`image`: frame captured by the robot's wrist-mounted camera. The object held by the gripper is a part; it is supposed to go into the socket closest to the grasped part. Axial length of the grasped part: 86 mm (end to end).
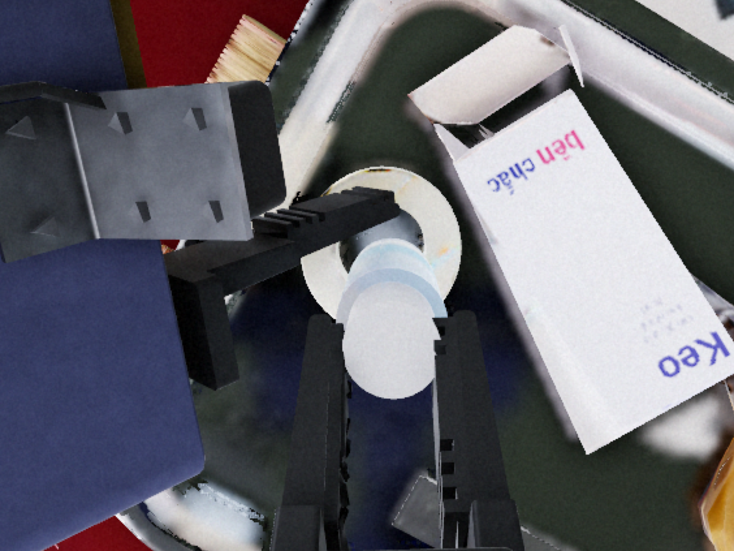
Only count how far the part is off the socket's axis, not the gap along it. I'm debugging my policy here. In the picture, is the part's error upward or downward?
Downward

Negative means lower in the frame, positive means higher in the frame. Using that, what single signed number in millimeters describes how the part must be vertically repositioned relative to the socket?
+4 mm

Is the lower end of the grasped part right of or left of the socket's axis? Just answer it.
right

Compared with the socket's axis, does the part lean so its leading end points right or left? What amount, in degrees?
1° right

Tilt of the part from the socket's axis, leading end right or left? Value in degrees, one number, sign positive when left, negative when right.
-1

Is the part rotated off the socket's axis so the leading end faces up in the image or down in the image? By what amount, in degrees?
0°

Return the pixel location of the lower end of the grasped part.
(392, 278)

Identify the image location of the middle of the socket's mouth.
(380, 251)

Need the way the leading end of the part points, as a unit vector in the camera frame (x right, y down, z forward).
[-0.02, -0.14, 0.99]

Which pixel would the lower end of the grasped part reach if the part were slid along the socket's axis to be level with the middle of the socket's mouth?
(391, 265)

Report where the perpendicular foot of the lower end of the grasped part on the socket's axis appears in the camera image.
(380, 262)
